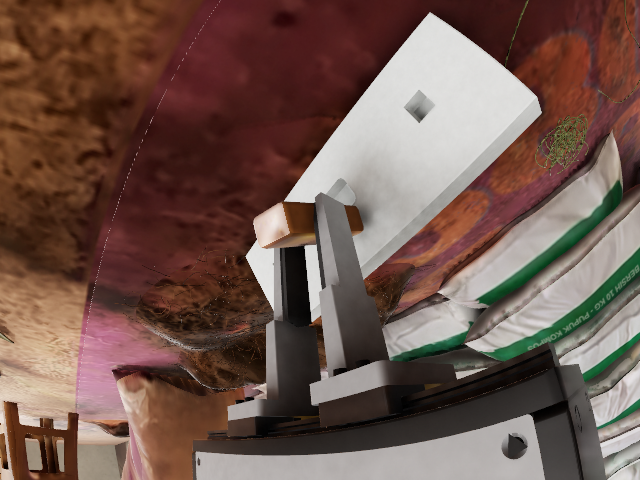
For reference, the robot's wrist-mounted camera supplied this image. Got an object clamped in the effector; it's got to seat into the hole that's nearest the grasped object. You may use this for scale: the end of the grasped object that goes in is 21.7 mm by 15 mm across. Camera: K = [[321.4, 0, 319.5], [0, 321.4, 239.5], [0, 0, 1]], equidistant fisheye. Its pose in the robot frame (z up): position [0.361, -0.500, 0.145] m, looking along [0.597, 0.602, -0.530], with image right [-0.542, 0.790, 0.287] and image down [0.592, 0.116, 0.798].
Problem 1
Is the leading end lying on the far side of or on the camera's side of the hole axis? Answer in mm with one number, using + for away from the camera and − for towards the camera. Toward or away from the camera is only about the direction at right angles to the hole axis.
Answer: -7.9
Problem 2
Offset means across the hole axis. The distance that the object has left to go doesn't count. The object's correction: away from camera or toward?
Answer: Away from the camera.
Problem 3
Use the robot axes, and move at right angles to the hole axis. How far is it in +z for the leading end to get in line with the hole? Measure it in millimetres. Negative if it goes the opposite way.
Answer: -14.4
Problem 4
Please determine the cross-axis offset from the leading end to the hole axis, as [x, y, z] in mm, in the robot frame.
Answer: [-1.3, -4.2, -14.4]
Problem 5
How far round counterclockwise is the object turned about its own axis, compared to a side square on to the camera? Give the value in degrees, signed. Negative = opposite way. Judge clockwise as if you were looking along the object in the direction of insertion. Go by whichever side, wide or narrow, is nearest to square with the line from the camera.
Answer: +19
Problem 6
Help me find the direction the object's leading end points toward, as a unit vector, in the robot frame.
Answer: [0.07, 0.97, -0.25]
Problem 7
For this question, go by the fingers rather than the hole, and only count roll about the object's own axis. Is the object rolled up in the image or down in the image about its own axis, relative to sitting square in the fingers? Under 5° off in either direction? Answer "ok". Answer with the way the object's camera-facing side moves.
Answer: down
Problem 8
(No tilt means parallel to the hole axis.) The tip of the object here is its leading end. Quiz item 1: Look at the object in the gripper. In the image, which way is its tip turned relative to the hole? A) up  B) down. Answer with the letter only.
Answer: B
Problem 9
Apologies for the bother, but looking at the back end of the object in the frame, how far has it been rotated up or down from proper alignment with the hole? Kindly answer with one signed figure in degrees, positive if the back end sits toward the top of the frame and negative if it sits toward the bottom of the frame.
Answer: +4°
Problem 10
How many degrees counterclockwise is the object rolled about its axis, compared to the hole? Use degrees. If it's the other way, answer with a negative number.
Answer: -19
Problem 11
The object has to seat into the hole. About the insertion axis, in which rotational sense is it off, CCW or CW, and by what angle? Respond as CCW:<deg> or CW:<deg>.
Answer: CW:19
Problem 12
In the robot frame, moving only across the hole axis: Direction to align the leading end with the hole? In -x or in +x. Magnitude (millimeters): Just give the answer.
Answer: -x, 1.3 mm
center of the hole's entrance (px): (336, 201)
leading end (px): (347, 224)
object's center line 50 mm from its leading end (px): (275, 225)
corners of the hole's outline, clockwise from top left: (341, 175), (358, 198), (332, 226), (317, 203)
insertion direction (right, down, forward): [0.68, -0.11, 0.73]
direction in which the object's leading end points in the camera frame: [0.65, -0.05, 0.76]
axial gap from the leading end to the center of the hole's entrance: 2.4 mm
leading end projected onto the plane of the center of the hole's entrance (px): (350, 224)
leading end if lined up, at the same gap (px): (334, 201)
